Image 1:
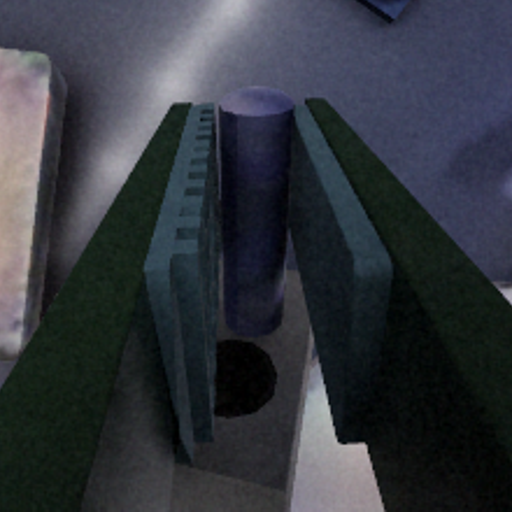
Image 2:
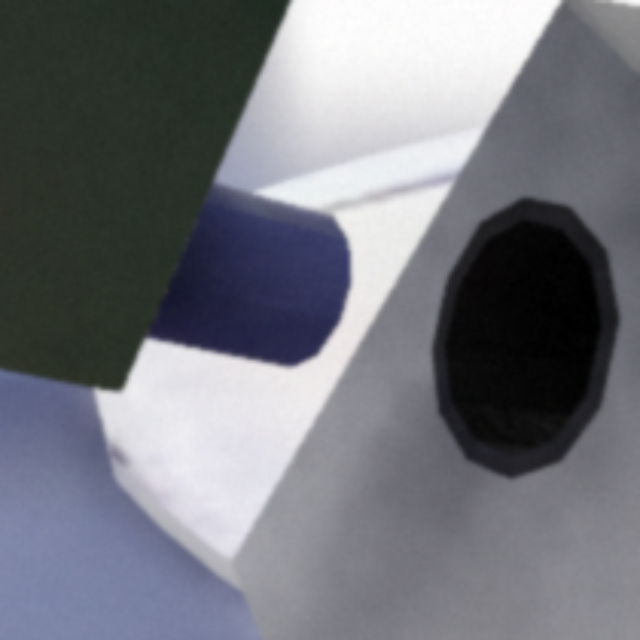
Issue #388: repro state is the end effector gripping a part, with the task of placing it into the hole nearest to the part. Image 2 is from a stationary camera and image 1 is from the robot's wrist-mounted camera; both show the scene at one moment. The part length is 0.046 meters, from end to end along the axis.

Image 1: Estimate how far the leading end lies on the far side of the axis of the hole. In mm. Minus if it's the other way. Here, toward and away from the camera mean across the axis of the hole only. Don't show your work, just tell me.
0.5

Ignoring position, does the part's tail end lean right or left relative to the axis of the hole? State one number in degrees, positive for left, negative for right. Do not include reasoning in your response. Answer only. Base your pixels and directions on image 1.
1

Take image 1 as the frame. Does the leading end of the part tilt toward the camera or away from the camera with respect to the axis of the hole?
away
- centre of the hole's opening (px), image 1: x=230, y=374
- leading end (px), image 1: x=253, y=317
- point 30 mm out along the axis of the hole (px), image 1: x=232, y=251
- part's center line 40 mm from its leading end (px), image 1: x=254, y=132
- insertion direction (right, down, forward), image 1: [-0.02, 0.94, 0.35]
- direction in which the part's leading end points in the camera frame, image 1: [0.00, 0.90, 0.43]
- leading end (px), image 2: x=312, y=291
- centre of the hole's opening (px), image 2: x=517, y=337
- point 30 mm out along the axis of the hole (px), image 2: x=145, y=284
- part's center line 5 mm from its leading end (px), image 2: x=255, y=278
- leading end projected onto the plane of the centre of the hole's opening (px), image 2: x=481, y=315
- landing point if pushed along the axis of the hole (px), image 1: x=252, y=372
